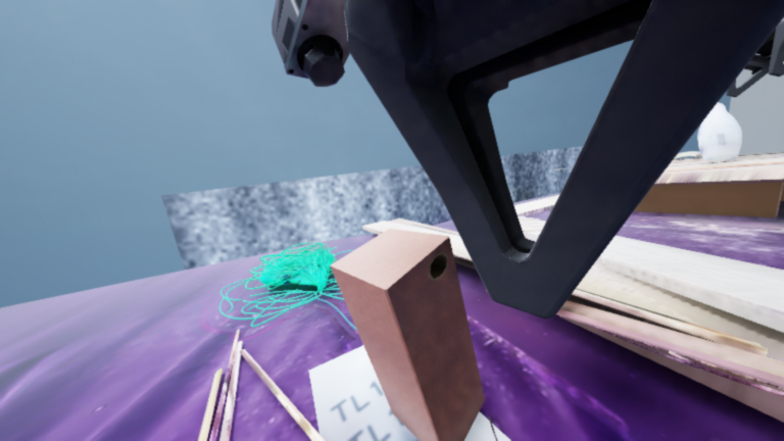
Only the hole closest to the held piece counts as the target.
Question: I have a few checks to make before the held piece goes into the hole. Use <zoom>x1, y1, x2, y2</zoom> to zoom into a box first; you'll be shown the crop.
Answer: <zoom>390, 160, 610, 380</zoom>
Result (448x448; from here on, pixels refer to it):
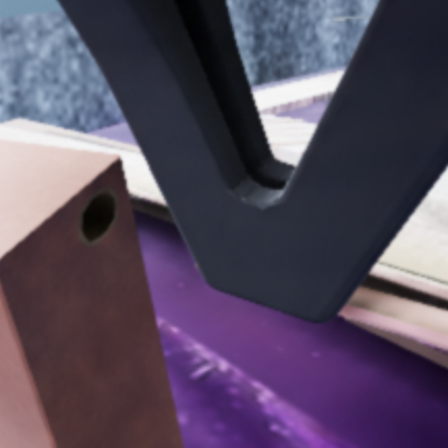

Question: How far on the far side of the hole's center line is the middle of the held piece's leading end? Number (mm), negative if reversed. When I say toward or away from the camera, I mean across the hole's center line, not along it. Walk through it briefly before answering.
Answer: Leading end at (202, 255), hole at (99, 215)
Gap along the axis ≈ 17.9 mm
Pushed straight in, it lands at (100, 227)
Its miss has a component of 3.7 px farther from the camera
Scale that way ≈ 3.37 px/mm
Offset = 3.7 / 3.37 = 1.1 mm
So: 1.1

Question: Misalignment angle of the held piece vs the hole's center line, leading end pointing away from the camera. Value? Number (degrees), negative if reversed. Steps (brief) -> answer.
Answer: Leading end at (202, 255)
20 mm back along its center line: (378, 309)
If it were straight, that would be at (378, 303)
The difference has a component of 1.5 px farther from the camera
At about 1.5 px/mm, that's 1.5 / 1.5 = 1.0 mm
Its back end leans asin(1.0 / 20) = 3° that way, so its leading end points closer to the camera
So: -3

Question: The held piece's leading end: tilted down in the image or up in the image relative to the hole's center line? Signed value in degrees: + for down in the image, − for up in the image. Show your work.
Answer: Leading end at (202, 255)
20 mm back along its center line: (378, 309)
If it were straight, that would be at (378, 303)
The difference has a component of 5.5 px down in the image
At about 9.1 px/mm, that's 5.5 / 9.1 = 0.6 mm
Its back end leans asin(0.6 / 20) = 2° that way, so its leading end points up in the image
So: -2

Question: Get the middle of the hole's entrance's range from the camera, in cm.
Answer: 8.3 cm

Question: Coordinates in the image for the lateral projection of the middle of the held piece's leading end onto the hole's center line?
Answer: (201, 241)
